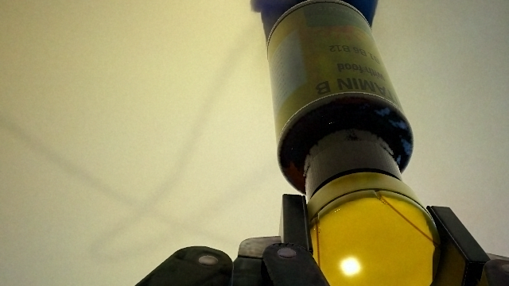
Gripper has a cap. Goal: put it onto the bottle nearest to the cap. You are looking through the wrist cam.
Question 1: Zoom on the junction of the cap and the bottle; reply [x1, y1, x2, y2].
[250, 76, 460, 286]
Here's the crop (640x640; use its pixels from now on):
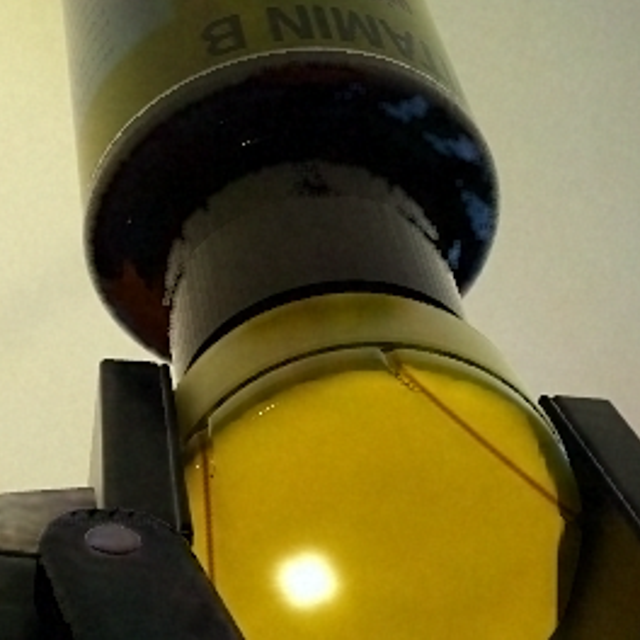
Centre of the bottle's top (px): (329, 389)
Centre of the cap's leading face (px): (344, 467)
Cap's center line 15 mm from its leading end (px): (370, 551)
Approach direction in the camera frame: [-0.03, -0.65, 0.76]
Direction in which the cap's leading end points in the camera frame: [0.02, -0.37, 0.93]
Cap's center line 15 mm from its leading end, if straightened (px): (373, 588)
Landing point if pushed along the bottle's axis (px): (326, 391)
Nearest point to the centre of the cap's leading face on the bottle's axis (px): (347, 465)
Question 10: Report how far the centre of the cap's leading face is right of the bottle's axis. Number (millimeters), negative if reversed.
-0.4
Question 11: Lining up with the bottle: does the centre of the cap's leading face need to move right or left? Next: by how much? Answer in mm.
Right, 0.4 mm
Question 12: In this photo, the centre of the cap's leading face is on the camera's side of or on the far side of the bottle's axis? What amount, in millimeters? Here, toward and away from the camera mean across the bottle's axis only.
Far side, 0.2 mm
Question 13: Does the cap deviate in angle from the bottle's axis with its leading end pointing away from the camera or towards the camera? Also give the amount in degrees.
Away, 18°
